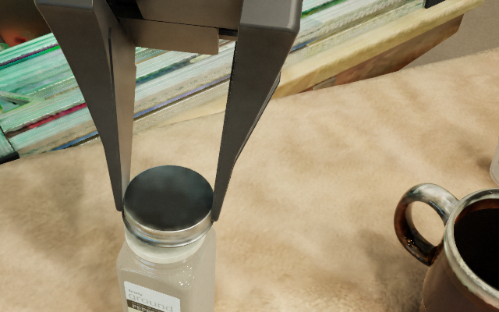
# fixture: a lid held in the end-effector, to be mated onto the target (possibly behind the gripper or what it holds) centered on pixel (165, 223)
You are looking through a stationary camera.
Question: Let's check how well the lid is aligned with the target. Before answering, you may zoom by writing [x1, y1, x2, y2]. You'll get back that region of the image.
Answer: [70, 132, 250, 312]
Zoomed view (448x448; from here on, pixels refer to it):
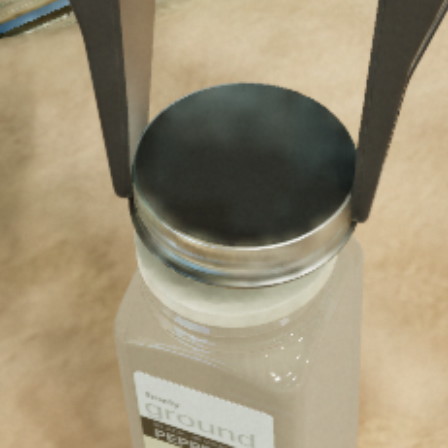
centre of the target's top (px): (237, 228)
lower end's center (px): (246, 198)
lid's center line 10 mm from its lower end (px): (246, 162)
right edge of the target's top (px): (339, 222)
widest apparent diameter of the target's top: 205 px
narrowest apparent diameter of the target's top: 165 px
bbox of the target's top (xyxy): [134, 148, 339, 315]
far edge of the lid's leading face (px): (241, 113)
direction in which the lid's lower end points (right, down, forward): [-0.09, 0.71, 0.70]
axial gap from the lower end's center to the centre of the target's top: 4.7 mm
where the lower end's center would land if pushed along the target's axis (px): (246, 212)
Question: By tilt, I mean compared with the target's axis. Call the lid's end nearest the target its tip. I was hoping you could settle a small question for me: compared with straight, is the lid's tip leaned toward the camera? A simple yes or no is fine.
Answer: Yes
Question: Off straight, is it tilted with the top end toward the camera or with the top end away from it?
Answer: Top away
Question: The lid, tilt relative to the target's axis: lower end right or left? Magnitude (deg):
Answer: left, 2 degrees
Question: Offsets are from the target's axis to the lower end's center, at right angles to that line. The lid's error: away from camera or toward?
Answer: Away from the camera.
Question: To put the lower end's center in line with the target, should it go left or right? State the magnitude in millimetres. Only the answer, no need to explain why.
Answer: left, 2.0 mm
